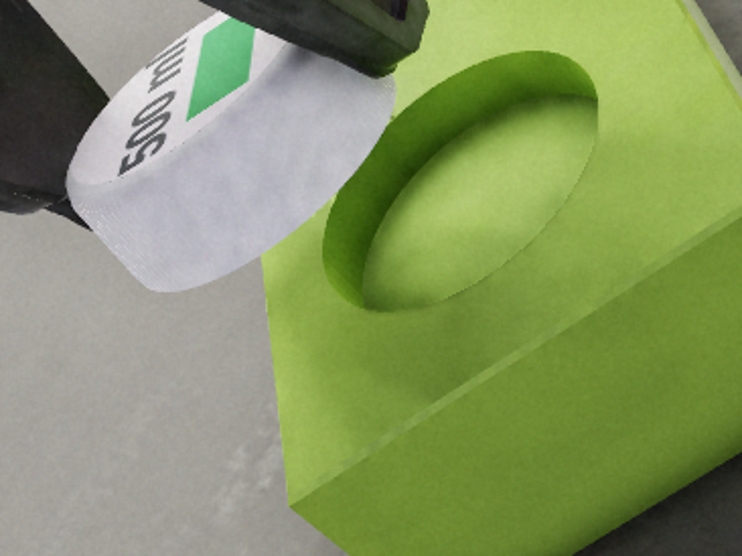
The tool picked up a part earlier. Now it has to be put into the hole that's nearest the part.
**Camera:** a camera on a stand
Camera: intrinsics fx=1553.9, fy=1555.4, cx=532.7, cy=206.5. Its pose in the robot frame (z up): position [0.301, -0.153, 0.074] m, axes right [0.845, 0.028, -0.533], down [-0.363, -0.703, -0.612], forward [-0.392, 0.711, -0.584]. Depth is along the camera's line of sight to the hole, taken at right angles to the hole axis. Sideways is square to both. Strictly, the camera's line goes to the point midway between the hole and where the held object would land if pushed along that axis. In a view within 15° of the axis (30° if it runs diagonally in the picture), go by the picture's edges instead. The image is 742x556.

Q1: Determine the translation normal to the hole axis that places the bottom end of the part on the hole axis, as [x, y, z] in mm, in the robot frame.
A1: [12.3, 7.1, 0.0]
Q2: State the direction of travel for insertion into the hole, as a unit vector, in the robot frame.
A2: [0.00, 0.00, -1.00]
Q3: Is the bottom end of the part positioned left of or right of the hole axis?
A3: Left
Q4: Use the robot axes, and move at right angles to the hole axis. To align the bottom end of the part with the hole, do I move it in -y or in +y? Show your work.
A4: Move right ≈ 14.2 mm, along [0.83, 0.55, 0.00]
Move away from the camera ≈ -0.8 mm, along [-0.55, 0.83, 0.00]
y: 14.2 × 0.55 + -0.8 × 0.83 = 7.1 mm
Answer: +y
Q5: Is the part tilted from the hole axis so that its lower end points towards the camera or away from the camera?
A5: Towards
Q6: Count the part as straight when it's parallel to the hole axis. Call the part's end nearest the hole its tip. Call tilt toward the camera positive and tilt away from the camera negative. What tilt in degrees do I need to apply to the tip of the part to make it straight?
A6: -7°
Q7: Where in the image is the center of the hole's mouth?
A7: (455, 175)
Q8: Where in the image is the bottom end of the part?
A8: (264, 172)
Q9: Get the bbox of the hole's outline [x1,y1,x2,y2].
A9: [323, 50, 598, 311]
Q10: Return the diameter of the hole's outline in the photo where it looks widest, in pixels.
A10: 333 px
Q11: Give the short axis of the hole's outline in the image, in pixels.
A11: 182 px
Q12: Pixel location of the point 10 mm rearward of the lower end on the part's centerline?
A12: (201, 100)
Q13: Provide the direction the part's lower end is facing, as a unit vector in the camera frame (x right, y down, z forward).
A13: [0.54, 0.70, 0.47]
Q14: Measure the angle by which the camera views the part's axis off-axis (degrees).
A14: 69°
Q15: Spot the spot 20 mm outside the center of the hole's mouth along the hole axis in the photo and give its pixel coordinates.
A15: (342, 49)
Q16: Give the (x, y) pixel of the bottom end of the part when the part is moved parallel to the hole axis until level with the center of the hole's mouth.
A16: (356, 263)
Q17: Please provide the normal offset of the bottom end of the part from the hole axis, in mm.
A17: 14.2 mm
